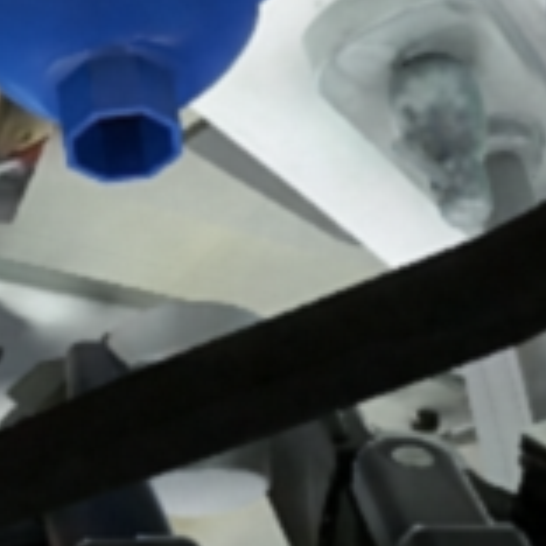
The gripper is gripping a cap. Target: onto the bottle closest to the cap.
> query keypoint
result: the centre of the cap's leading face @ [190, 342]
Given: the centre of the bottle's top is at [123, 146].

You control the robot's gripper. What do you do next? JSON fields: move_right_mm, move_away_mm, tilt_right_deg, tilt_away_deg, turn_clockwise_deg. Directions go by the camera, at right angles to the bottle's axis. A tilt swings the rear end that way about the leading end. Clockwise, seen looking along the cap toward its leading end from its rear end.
{"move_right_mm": -6.0, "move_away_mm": -3.2, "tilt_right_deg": 2, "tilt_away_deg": 0, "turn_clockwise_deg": 0}
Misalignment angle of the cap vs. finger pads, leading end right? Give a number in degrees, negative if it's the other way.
1
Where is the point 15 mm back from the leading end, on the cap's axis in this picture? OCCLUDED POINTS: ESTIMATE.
[199, 437]
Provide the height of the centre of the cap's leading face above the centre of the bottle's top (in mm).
34 mm
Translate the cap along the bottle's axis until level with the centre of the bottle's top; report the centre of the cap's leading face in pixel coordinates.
[162, 153]
